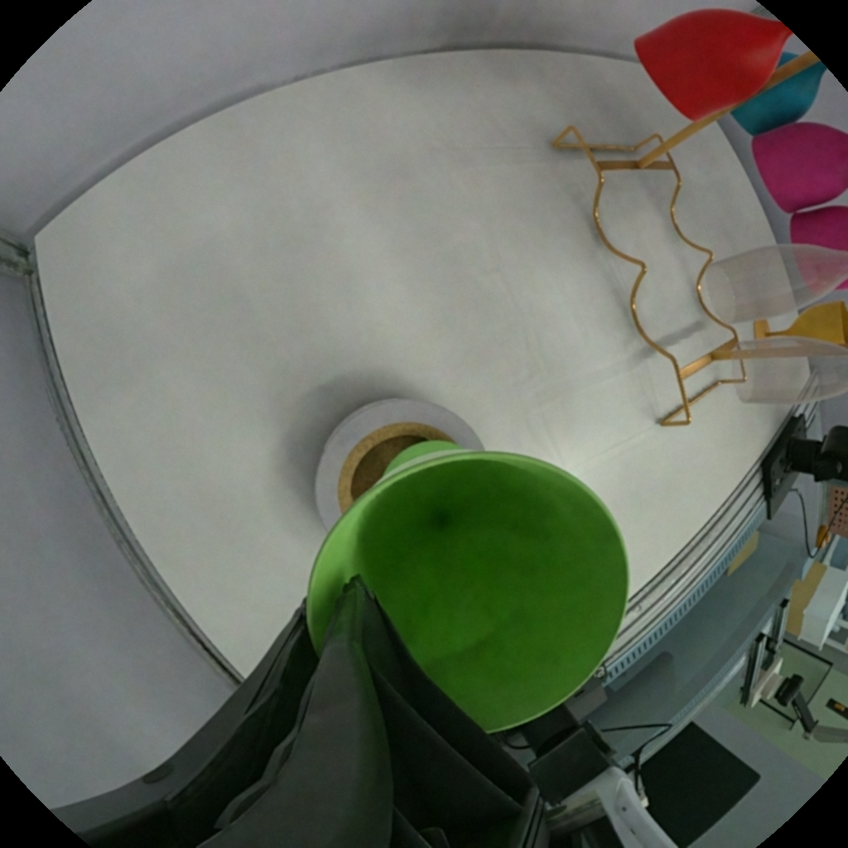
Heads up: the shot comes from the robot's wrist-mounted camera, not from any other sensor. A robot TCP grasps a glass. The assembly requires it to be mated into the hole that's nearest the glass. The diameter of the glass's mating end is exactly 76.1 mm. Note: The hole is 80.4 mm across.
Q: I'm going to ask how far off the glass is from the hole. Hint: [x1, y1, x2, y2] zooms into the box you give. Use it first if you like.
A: [300, 350, 720, 770]
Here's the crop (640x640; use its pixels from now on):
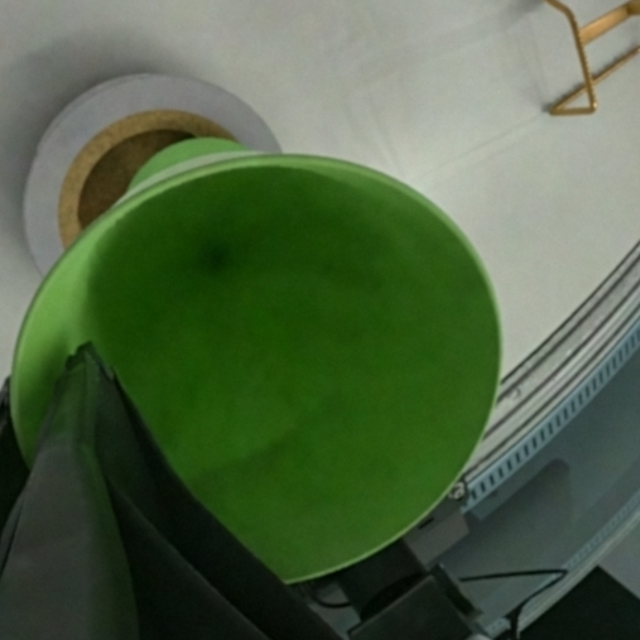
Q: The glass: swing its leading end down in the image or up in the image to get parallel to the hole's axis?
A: Up
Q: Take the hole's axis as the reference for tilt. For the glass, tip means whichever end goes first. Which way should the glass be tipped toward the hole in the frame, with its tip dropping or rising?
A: rising
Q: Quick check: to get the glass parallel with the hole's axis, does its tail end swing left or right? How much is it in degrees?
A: Right, 10.7°
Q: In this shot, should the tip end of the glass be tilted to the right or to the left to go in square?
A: It should be tilted to the left.
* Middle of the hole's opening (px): [163, 214]
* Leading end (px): [207, 224]
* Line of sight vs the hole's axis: 17.6°
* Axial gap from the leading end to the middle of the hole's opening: 18.5 mm
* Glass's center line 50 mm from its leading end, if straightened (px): [242, 259]
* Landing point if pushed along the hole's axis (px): [197, 213]
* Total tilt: 11.8°
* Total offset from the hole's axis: 16.0 mm
